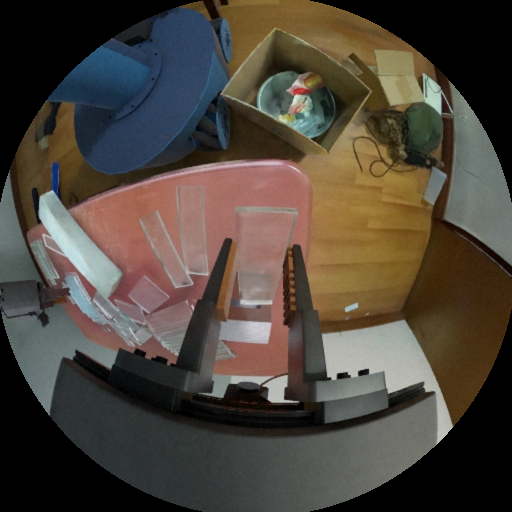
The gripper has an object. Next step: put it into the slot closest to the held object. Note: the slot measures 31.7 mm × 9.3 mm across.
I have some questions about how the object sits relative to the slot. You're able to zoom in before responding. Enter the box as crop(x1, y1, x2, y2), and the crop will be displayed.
crop(190, 170, 350, 330)
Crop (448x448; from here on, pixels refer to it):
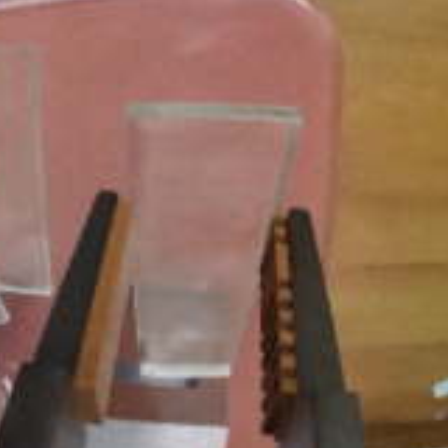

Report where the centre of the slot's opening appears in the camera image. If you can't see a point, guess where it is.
(147, 373)

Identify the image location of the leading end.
(185, 370)

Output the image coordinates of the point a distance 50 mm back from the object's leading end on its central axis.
(194, 275)

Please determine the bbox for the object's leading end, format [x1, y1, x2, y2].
[140, 364, 229, 376]

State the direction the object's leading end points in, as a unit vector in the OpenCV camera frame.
[-0.04, 0.62, 0.78]

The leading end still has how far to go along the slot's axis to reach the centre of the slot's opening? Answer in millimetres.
3 mm

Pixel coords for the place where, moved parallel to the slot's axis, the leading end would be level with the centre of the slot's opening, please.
(184, 378)

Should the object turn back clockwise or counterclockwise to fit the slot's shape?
clockwise

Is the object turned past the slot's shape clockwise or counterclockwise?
counterclockwise

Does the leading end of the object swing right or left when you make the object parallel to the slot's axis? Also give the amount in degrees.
0°

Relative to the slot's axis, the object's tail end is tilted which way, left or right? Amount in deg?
0°

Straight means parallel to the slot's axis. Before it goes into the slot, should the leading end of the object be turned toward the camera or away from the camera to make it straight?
toward
